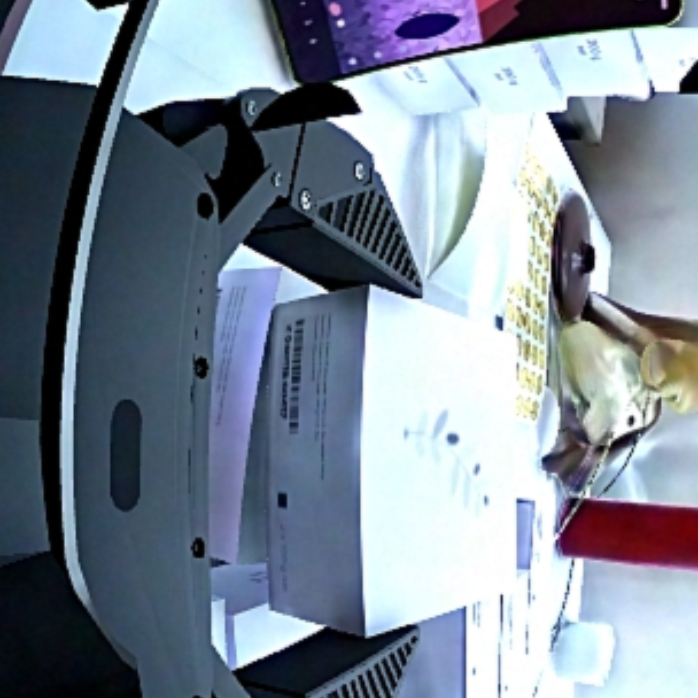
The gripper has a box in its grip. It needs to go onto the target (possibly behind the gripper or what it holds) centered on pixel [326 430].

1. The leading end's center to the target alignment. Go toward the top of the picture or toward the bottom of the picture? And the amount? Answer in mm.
10.0 mm up

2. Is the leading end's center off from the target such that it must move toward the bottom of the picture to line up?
No

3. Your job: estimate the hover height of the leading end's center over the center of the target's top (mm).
14.5

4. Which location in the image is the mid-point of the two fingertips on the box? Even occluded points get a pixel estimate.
(407, 461)

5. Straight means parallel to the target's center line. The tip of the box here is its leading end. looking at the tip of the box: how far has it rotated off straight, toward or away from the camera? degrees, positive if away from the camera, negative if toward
+12°

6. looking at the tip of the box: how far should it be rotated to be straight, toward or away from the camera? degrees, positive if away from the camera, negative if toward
-12°

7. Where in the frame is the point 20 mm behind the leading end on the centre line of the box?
(393, 460)

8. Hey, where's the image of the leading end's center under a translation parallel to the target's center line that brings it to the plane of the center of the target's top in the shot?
(325, 455)

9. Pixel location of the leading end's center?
(355, 459)

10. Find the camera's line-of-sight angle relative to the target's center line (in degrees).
53

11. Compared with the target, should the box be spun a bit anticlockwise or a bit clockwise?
clockwise

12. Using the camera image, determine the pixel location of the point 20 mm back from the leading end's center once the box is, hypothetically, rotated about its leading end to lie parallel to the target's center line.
(399, 465)

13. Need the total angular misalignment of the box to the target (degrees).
12
